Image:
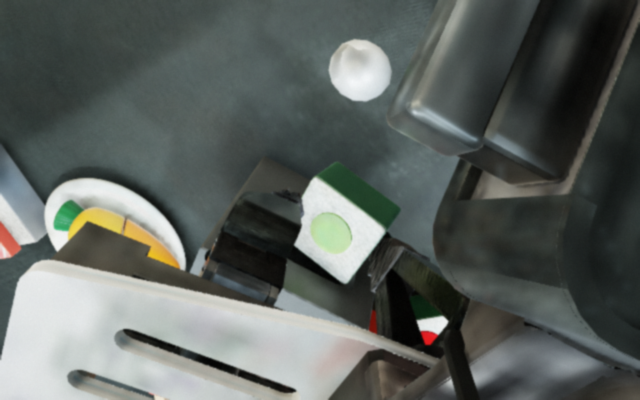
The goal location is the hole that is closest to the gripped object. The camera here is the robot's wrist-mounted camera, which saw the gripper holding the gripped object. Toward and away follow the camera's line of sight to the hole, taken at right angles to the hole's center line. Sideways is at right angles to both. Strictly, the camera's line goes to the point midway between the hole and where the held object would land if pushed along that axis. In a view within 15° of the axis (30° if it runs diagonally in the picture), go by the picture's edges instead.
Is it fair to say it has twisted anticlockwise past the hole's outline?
No
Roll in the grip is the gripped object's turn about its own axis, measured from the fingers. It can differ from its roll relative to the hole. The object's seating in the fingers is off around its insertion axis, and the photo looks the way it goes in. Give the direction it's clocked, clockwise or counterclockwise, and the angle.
clockwise, 22.9°
